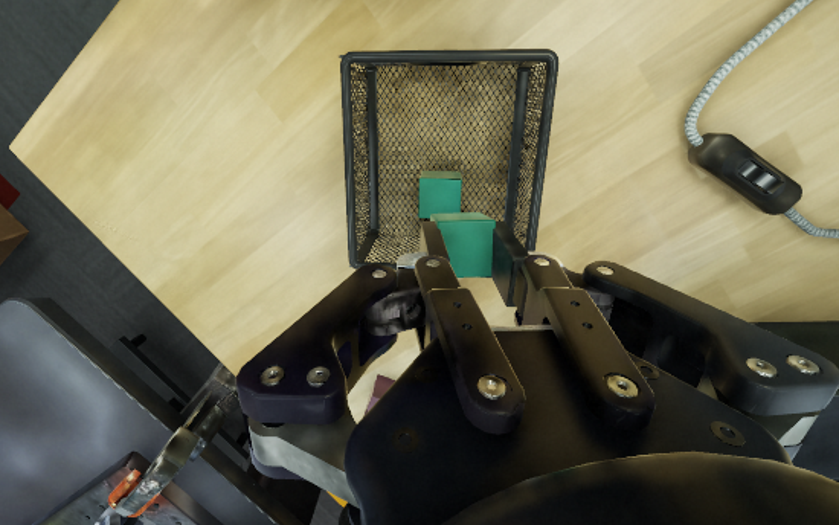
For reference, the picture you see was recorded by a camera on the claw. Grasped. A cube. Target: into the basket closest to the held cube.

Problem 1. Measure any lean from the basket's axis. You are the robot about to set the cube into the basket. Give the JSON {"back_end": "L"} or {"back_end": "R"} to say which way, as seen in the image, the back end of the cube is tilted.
{"back_end": "R"}
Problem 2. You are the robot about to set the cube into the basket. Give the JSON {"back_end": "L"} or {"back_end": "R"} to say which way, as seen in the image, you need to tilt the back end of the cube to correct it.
{"back_end": "L"}
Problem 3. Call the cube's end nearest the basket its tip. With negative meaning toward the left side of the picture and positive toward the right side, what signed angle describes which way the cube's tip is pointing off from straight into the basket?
-9°
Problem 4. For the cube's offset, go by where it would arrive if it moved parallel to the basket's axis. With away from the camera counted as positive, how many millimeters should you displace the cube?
-30.5 mm
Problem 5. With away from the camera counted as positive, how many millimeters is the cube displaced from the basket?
30.5 mm
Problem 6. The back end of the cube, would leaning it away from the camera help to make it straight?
Yes
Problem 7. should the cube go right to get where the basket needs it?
no
